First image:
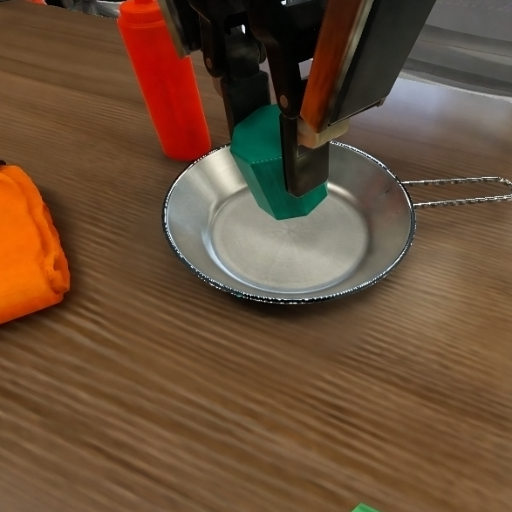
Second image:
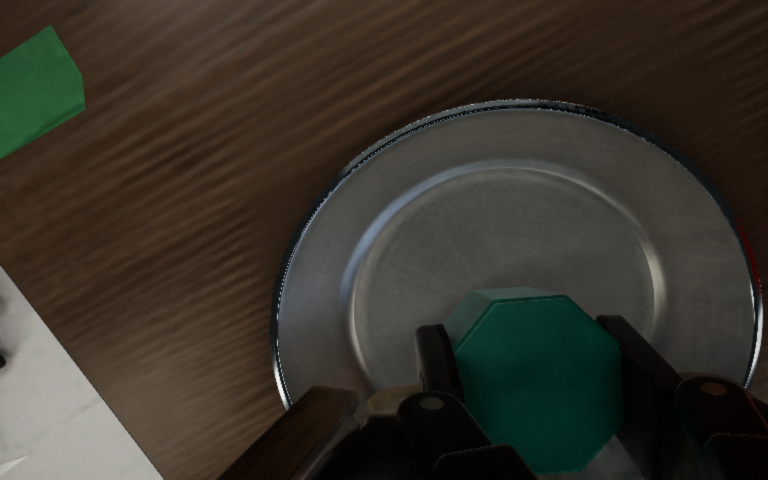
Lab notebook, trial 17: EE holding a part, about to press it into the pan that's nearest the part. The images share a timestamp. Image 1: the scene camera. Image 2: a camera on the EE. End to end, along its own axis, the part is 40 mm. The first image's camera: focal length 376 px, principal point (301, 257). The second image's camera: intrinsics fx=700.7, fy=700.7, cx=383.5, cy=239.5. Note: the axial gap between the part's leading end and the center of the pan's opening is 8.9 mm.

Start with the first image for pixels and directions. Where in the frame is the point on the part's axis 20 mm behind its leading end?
(282, 163)

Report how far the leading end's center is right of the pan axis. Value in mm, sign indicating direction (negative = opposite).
+1

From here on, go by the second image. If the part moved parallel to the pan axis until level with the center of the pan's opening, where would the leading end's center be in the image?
(501, 343)

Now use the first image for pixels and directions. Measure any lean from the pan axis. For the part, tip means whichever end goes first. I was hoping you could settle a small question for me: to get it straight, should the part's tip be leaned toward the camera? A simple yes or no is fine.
Yes

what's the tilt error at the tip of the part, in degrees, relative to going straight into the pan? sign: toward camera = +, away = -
-9°

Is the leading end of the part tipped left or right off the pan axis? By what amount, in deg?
16° right

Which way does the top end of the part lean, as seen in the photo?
Left

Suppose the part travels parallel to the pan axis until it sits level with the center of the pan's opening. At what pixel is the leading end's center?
(292, 203)

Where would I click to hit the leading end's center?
(293, 190)

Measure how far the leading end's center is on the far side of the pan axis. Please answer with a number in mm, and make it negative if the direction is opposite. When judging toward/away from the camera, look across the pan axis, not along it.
-2

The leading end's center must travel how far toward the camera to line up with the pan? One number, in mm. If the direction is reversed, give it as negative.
-2

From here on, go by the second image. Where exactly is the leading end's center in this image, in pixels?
(505, 357)

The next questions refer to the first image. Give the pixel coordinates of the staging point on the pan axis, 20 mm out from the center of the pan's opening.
(291, 170)

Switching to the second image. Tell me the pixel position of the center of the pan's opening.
(510, 344)

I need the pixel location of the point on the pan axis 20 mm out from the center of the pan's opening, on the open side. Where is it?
(520, 379)

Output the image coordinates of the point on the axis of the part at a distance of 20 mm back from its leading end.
(520, 370)

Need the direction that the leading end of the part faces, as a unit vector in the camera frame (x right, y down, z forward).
[-0.01, 0.02, 1.00]

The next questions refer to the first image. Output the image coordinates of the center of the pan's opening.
(290, 201)
